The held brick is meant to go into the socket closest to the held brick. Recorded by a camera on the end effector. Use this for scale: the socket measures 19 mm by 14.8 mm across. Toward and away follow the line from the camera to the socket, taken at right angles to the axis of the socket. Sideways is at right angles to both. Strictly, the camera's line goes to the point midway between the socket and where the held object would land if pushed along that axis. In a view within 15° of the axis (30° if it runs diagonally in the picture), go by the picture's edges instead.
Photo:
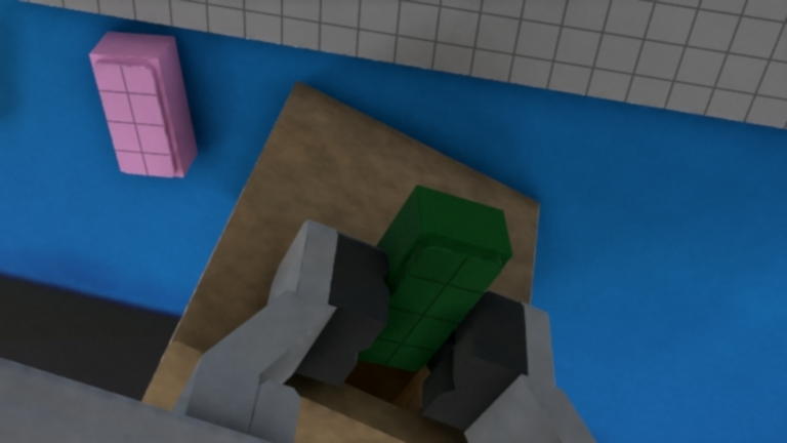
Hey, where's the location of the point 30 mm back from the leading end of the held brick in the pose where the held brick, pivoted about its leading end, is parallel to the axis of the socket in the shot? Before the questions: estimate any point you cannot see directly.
(460, 235)
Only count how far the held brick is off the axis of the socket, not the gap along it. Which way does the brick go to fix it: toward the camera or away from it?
Toward the camera, 0.7 mm.
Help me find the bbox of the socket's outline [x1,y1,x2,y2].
[322, 309, 434, 417]
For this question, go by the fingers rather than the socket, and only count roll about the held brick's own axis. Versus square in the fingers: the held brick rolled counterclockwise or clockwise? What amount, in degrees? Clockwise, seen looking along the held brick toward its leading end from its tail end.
counterclockwise, 8 degrees
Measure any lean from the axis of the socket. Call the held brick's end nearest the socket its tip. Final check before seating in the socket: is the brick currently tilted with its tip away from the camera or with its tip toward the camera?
It is tilted with its tip 2° toward the camera.
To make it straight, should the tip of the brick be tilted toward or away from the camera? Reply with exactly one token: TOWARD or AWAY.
AWAY
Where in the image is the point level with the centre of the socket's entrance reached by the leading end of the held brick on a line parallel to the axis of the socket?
(371, 351)
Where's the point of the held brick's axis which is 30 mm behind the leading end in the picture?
(460, 231)
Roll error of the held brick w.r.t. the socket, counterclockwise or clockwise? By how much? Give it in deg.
counterclockwise, 15 degrees
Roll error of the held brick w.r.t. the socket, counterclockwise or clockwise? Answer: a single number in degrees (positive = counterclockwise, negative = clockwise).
15
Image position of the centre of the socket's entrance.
(380, 362)
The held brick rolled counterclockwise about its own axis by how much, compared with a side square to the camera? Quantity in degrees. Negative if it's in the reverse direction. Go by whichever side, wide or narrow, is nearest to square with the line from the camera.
32
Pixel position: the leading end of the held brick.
(378, 342)
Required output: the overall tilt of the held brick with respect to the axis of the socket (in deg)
2 degrees
